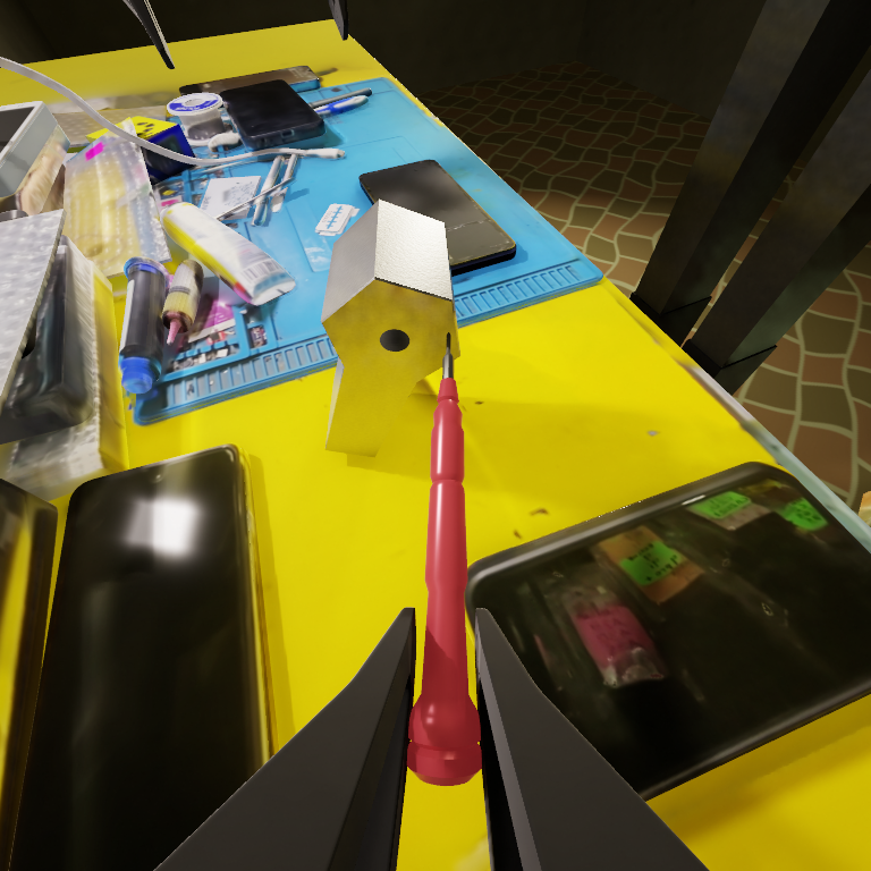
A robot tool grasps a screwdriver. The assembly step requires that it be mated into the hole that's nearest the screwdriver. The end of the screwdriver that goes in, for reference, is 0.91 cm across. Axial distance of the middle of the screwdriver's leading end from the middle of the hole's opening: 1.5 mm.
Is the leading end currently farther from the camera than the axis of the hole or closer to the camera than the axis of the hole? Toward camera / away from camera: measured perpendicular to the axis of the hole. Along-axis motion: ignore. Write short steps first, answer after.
Leading end at (448, 331), hole at (394, 340)
Gap along the axis ≈ 1.5 mm
Pushed straight in, it lands at (448, 328)
Its miss has a component of 10.5 px closer to the camera
Scale that way ≈ 2.2 px/mm
Offset = 10.5 / 2.2 = 4.8 mm
So: closer
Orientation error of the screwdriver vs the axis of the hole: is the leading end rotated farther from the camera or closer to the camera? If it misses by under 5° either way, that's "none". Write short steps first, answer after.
If it were straight, the screwdriver would be seen about 42° from end-on
It's seen about 51° from end-on
Its back end leans 51 - 42 = 9° farther from the camera, so its leading end points closer to the camera
So: closer
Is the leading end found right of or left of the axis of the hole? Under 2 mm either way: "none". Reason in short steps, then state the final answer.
Leading end at (448, 331), hole at (394, 340)
Gap along the axis ≈ 1.5 mm
Pushed straight in, it lands at (448, 328)
Its miss has a component of 54.1 px right
Scale that way ≈ 2.87 px/mm
Offset = 54.1 / 2.87 = 18.9 mm
So: right
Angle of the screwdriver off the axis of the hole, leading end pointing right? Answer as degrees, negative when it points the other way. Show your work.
Leading end at (448, 331)
50 mm back along its center line: (447, 470)
If it were straight, that would be at (460, 458)
The difference has a component of 12.1 px left
At about 3.55 px/mm, that's 12.1 / 3.55 = 3.4 mm
Its back end leans asin(3.4 / 50) = 4° that way, so its leading end points right
So: +4
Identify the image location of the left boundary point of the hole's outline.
(379, 341)
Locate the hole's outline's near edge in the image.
(393, 329)
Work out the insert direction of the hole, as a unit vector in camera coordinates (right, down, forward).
[-0.05, -0.83, 0.55]
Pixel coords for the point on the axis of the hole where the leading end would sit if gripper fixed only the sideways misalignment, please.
(394, 343)
